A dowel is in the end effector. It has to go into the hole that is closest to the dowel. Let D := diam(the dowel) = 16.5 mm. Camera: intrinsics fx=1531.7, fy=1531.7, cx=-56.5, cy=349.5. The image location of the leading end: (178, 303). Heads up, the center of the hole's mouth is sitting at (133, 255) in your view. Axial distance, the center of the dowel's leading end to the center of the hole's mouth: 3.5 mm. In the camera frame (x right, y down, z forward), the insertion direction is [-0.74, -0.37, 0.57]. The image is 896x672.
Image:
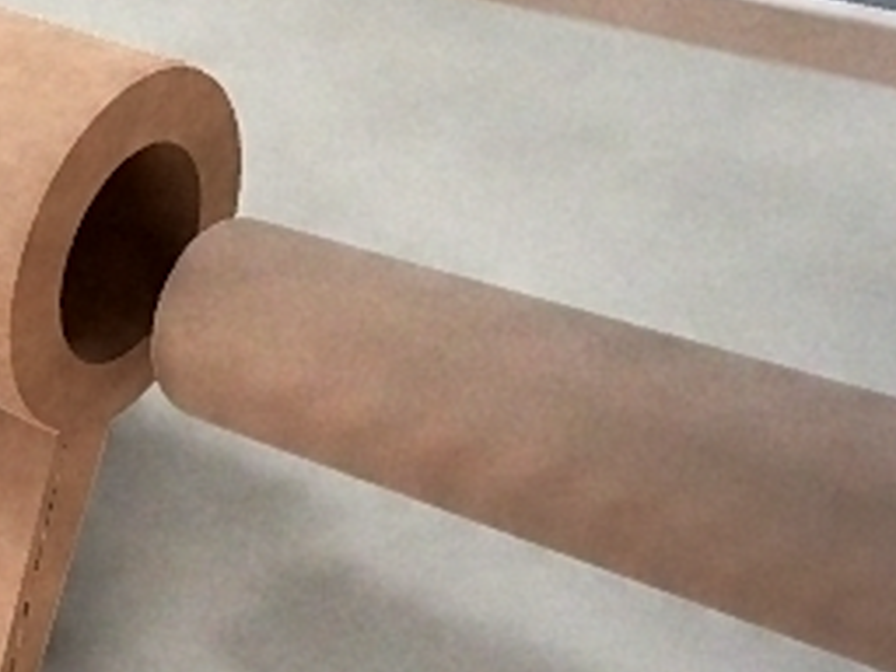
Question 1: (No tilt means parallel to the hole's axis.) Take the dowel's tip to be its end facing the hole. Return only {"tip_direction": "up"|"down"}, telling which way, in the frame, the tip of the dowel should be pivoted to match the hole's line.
{"tip_direction": "up"}
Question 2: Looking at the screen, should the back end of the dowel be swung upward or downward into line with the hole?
downward
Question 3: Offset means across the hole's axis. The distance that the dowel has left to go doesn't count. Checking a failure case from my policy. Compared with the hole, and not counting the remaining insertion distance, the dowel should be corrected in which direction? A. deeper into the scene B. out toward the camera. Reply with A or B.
B
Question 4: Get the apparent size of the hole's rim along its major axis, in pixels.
236 px
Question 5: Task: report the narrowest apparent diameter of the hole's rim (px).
116 px
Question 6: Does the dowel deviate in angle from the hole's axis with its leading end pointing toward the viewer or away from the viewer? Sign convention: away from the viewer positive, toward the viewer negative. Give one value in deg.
-1
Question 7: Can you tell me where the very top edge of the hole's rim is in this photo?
(180, 145)
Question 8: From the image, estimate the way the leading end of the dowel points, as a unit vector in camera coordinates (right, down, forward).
[-0.78, -0.30, 0.55]
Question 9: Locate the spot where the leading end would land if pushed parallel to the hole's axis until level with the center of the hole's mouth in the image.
(143, 288)
